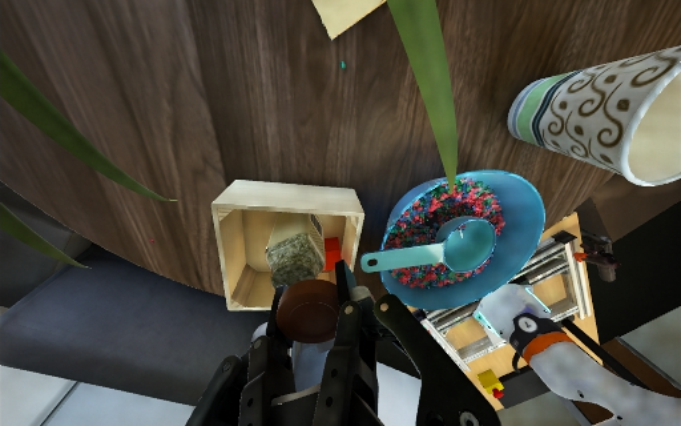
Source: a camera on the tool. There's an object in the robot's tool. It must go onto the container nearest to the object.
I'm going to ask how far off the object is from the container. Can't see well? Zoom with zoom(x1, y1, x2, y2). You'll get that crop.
zoom(230, 190, 400, 360)
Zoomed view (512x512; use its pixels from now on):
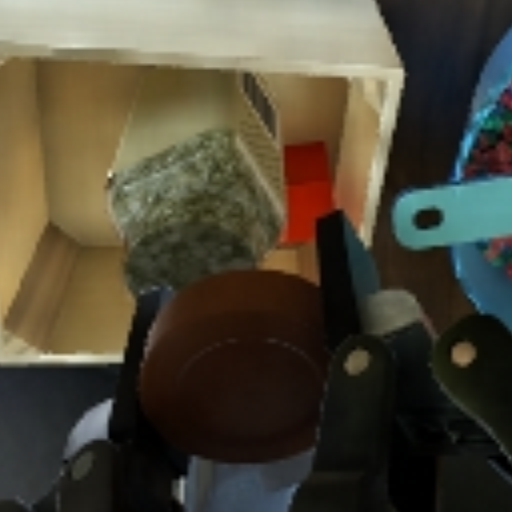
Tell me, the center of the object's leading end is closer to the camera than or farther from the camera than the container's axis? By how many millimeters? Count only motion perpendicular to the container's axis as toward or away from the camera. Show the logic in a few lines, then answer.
Leading end at x=252, y=348, container at x=191, y=277
Gap along the axis ≈ 27.9 mm
Pushed straight on, it lands at x=252, y=256
Its miss has a component of 22.6 px closer to the camera
Scale that way ≈ 2.94 px/mm
Offset = 22.6 / 2.94 = 7.7 mm
So: Closer, 7.7 mm
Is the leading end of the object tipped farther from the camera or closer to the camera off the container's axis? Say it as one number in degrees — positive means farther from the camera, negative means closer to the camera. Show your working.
Leading end at x=252, y=348
10 mm back along its center line: x=250, y=387
If it were straight, that would be at x=251, y=389
The difference has a component of 1.6 px closer to the camera
At about 3.31 px/mm, that's 1.6 / 3.31 = 0.5 mm
Its tail end leans asin(0.5 / 10) = 3° that way, so its leading end points farther from the camera
So: +3
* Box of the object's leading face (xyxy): [148, 267, 354, 419]
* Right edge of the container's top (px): x=263, y=278
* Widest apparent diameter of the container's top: 143 px
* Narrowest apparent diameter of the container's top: 106 px
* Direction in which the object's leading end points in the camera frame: [-0.07, -0.41, 0.91]
